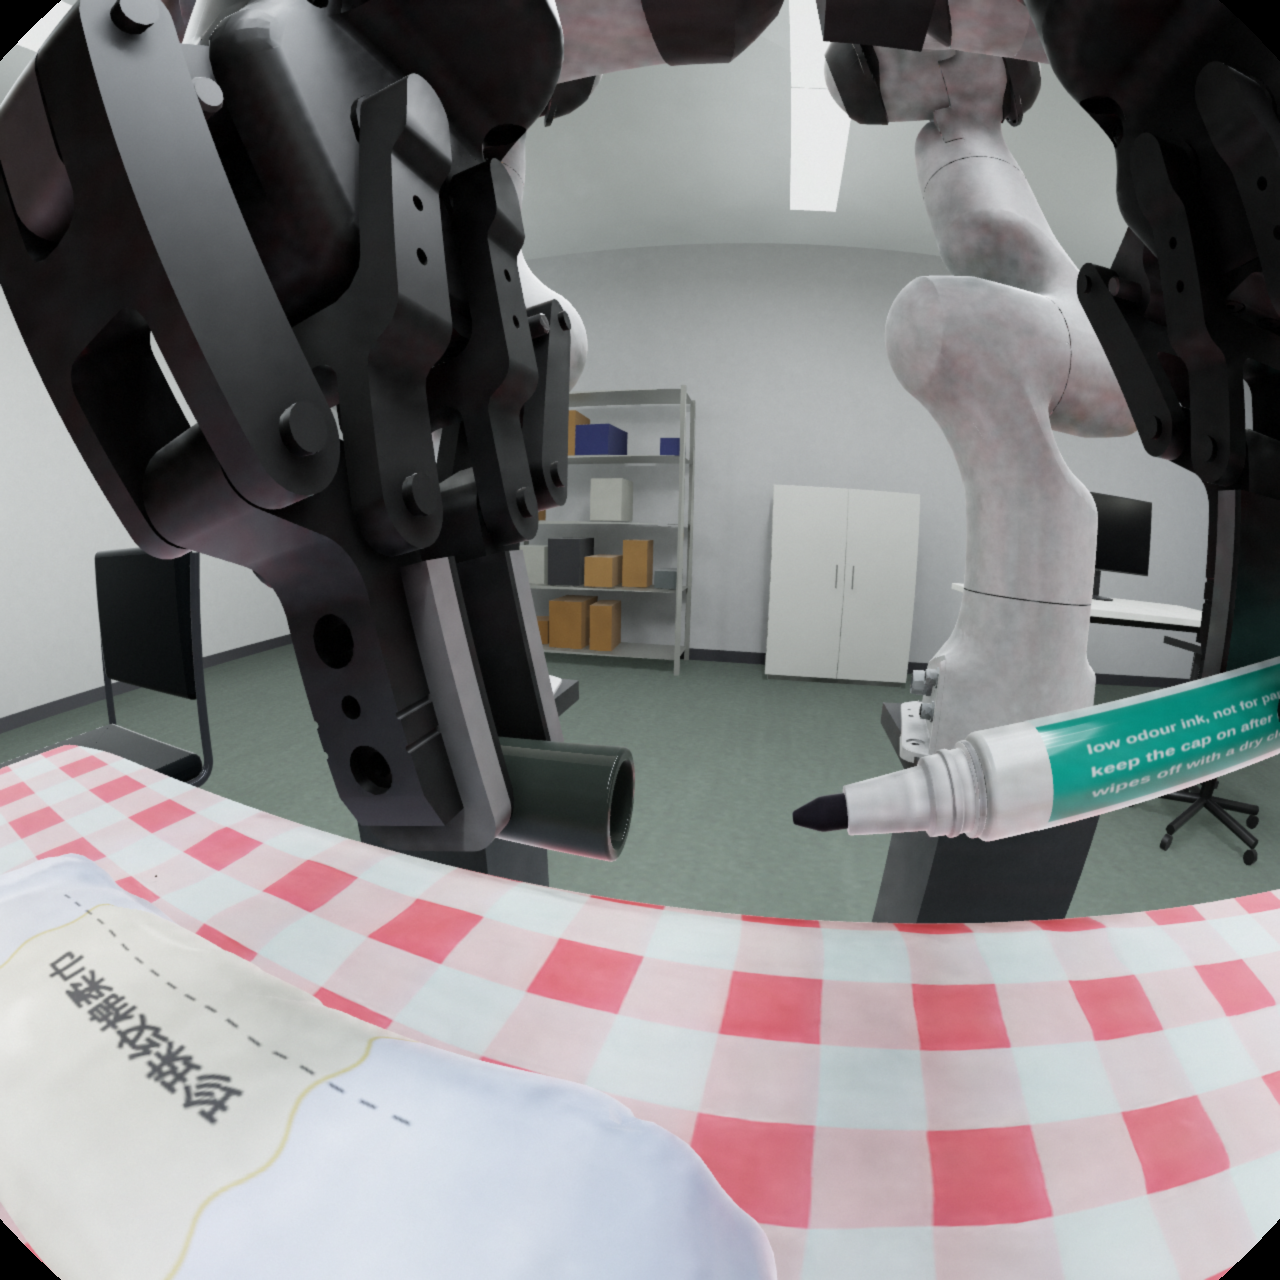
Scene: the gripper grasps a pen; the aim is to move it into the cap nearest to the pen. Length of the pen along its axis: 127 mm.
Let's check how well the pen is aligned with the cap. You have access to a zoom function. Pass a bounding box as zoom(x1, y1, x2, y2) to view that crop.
zoom(570, 530, 1090, 1050)
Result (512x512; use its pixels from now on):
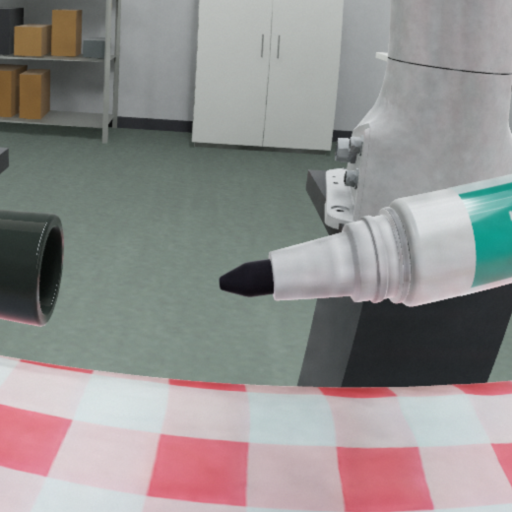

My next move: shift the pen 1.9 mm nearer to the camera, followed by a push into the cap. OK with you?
Not yet. Tilt the pen's back end 12° toward the bottom of the picture and 5° further from the camera, pivoting on its leading end. Then make that move, and slide it straight in.
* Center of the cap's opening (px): [51, 270]
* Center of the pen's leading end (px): [219, 283]
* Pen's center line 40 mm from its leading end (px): [479, 236]
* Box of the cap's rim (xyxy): [39, 226, 61, 314]
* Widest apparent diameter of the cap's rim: 88 px
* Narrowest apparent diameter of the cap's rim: 19 px
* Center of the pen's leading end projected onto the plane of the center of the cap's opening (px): [54, 267]
